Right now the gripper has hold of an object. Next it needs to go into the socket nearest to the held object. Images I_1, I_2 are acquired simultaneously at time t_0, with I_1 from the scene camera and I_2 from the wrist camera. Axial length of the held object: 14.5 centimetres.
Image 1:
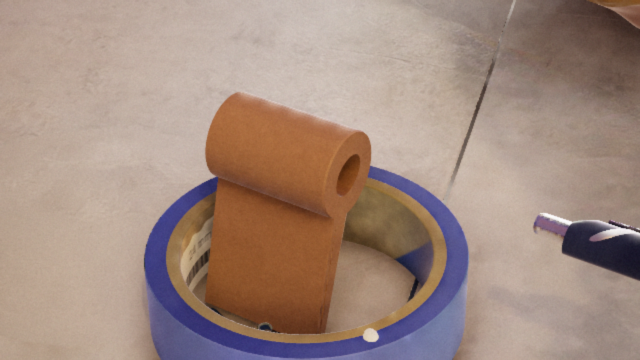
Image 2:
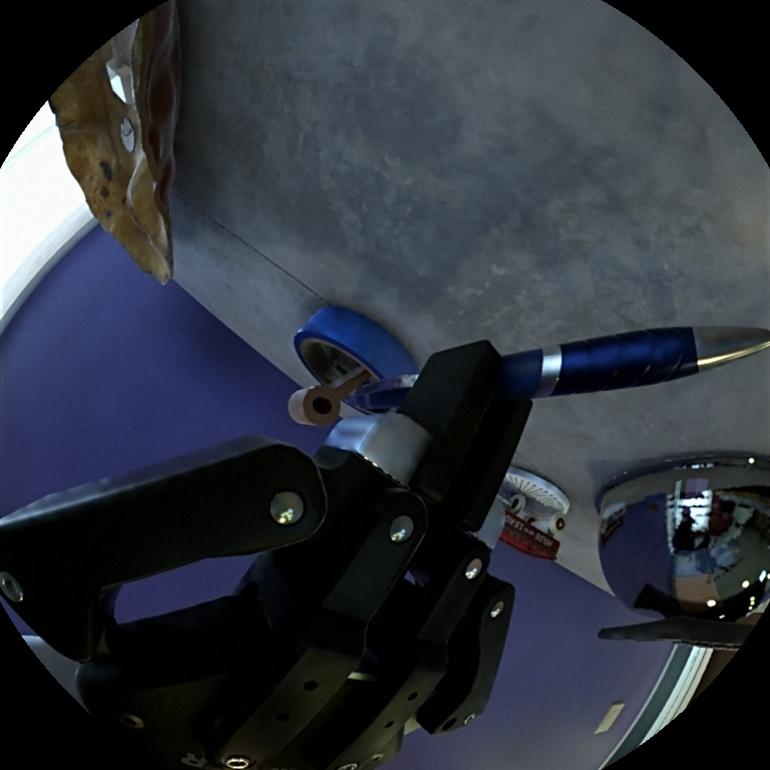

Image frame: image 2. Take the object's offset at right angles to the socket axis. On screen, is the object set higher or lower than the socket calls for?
higher
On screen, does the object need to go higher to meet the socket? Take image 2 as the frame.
No
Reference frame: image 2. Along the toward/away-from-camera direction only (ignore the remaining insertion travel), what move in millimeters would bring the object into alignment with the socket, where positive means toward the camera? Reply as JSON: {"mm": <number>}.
{"mm": -5}
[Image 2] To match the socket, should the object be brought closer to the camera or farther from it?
Farther
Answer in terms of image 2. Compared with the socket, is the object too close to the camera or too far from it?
Too close
